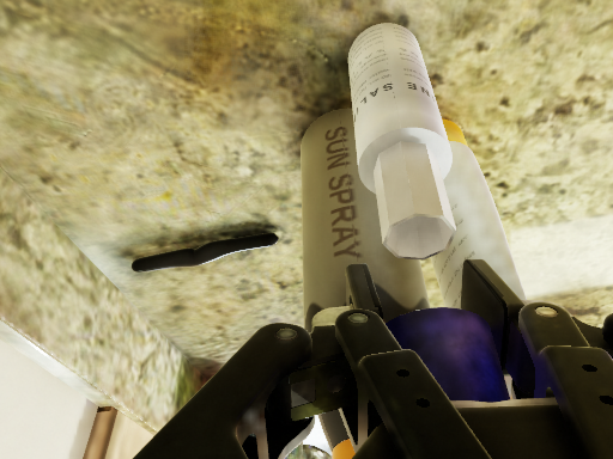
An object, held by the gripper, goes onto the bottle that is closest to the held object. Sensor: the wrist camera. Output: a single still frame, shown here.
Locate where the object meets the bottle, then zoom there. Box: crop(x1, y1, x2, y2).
crop(310, 160, 580, 430)
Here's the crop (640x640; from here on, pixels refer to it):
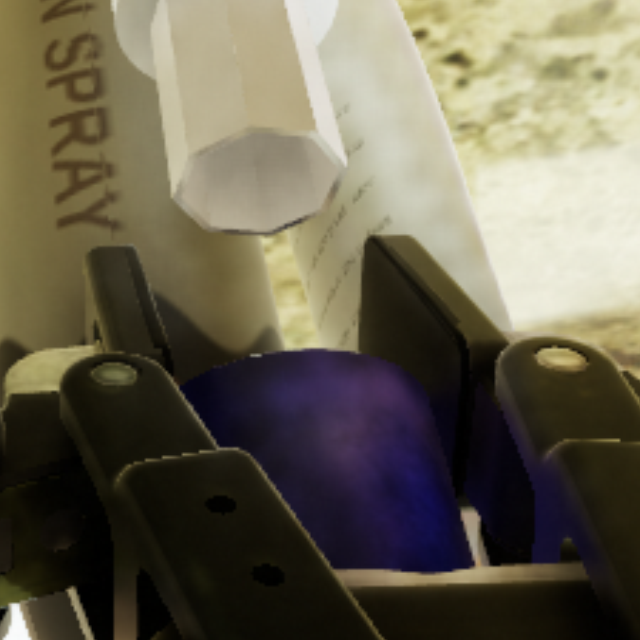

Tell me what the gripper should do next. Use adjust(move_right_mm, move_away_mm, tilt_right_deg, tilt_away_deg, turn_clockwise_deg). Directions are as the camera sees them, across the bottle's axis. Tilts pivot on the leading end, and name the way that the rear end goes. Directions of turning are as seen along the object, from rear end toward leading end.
adjust(2.5, -12.7, -1, 0, 0)

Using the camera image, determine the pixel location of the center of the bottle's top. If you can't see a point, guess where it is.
(259, 184)

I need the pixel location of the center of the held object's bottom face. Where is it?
(285, 423)

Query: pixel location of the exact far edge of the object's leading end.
(298, 486)

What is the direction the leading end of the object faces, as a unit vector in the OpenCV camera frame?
[-0.01, -0.73, 0.68]

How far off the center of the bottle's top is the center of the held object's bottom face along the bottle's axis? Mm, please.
30 mm

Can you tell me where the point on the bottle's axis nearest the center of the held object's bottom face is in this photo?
(296, 368)
